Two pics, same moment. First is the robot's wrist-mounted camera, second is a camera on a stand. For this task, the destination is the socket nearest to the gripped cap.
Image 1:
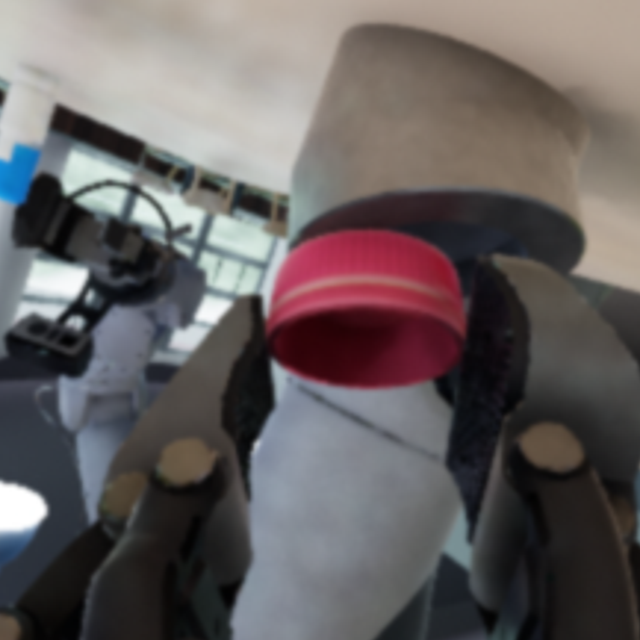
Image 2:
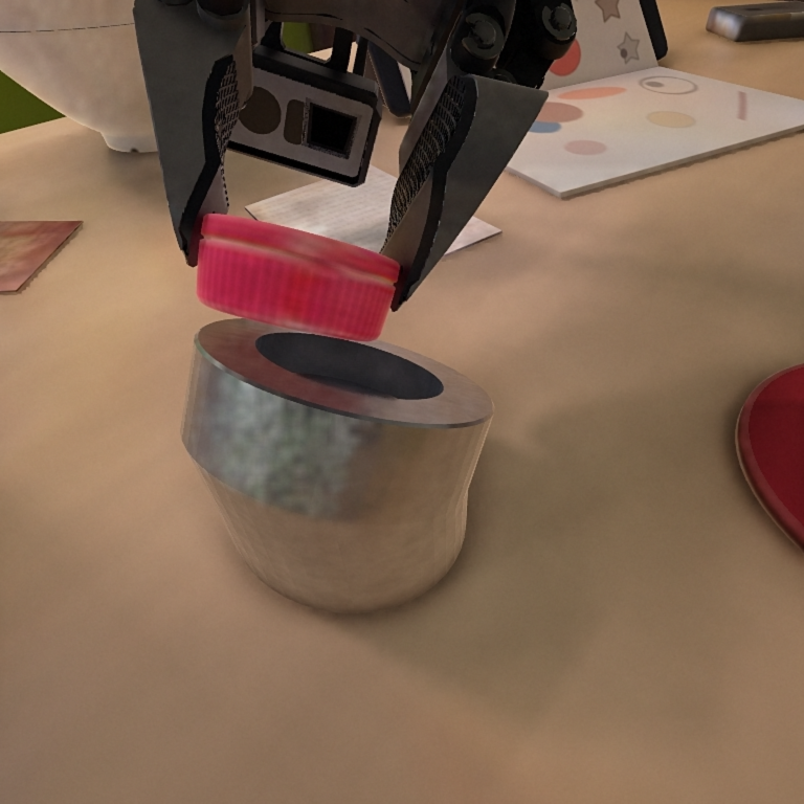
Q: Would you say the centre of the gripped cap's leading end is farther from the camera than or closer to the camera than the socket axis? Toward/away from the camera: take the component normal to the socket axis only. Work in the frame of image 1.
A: closer
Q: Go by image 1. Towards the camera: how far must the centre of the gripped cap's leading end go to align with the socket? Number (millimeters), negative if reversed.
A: -4.6
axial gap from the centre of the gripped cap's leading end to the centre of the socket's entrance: 4.8 mm
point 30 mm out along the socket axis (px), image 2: (386,224)
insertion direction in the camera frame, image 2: [-0.26, 0.92, 0.30]
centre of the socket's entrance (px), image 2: (352,362)
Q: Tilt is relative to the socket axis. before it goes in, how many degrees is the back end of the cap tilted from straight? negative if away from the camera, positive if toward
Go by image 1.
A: +8°
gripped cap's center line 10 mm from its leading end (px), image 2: (299,277)
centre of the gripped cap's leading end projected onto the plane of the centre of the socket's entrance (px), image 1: (366,260)
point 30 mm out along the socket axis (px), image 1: (436,396)
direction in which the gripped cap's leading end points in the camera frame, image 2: [-0.23, 0.96, 0.16]
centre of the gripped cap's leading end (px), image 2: (290,322)
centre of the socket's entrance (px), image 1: (431,267)
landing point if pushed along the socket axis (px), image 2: (286,343)
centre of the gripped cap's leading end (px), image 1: (366,279)
